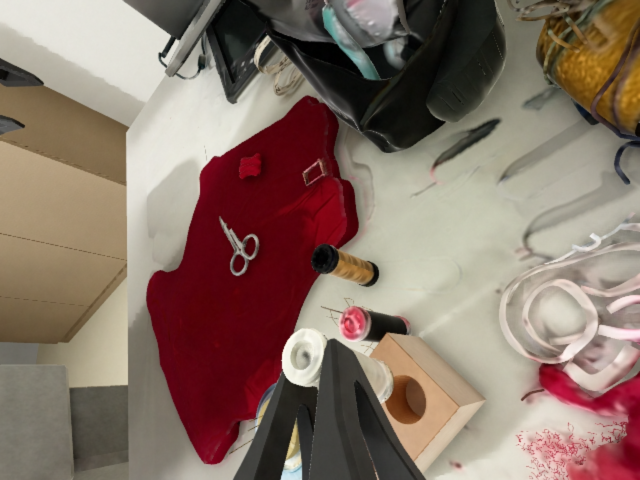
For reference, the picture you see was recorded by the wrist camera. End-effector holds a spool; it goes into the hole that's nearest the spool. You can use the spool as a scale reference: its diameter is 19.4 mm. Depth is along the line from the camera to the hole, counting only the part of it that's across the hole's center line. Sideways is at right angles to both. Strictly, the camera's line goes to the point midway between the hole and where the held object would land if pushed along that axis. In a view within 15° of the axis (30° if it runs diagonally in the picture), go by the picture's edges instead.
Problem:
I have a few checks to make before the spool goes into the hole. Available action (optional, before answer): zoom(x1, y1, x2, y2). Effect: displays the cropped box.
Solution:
zoom(230, 250, 460, 480)
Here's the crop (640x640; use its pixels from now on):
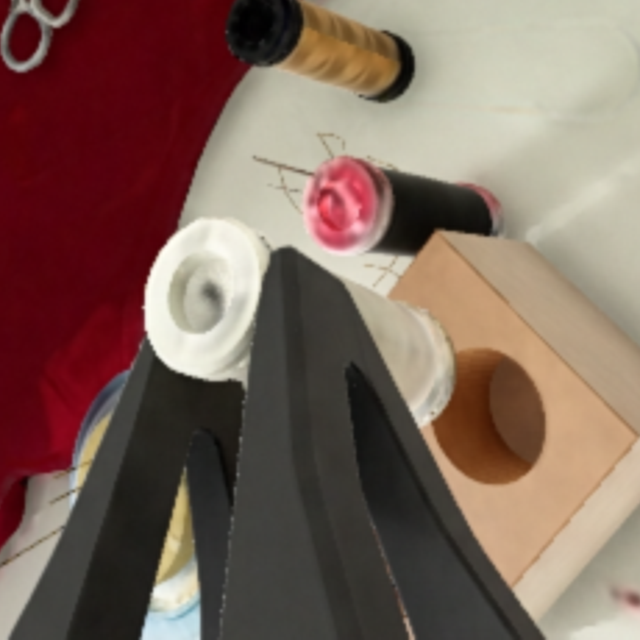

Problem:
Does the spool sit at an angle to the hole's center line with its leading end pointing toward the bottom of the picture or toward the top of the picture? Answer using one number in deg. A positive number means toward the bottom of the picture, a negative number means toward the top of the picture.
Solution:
10

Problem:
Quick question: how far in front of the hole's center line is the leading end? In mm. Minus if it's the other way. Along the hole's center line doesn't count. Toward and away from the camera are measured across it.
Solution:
0

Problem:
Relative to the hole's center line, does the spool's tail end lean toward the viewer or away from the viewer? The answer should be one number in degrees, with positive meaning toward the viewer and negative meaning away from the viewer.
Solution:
6

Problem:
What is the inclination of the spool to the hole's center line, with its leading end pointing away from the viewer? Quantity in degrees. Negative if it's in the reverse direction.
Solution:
6

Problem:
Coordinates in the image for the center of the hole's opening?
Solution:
(485, 414)

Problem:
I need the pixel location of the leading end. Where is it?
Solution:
(404, 366)

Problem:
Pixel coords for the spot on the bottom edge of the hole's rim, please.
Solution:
(499, 485)

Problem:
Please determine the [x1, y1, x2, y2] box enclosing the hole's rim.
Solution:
[429, 347, 546, 485]

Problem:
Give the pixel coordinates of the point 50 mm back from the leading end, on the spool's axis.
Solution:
(232, 302)

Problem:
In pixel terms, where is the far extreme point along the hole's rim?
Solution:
(430, 420)

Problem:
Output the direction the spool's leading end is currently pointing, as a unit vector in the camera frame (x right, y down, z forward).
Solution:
[0.56, 0.46, 0.69]

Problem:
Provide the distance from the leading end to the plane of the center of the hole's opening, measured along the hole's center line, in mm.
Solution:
25 mm

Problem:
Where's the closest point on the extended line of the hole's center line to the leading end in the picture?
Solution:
(416, 426)

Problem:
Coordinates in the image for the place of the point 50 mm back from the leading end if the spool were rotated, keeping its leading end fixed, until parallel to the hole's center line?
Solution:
(205, 381)

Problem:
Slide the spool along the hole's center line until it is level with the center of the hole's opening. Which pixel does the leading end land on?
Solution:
(473, 361)
